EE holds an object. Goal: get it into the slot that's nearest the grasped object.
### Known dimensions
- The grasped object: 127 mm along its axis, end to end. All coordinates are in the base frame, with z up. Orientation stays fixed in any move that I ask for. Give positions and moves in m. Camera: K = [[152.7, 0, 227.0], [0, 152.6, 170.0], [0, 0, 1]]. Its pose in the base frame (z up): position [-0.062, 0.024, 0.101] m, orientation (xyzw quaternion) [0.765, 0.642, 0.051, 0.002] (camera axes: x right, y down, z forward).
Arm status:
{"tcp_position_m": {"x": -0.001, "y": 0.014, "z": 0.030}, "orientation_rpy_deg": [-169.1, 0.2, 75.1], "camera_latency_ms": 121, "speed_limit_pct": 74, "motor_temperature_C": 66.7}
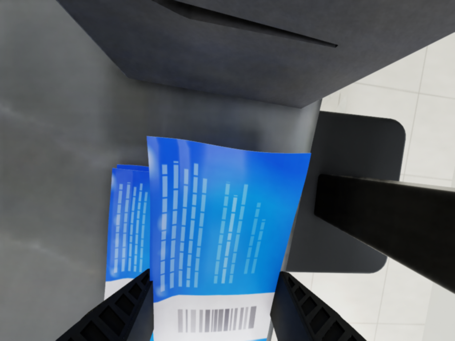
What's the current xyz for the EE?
{"x": -0.001, "y": 0.014, "z": 0.030}
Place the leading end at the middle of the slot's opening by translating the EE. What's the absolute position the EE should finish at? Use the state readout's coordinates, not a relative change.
{"x": -0.033, "y": 0.023, "z": 0.035}
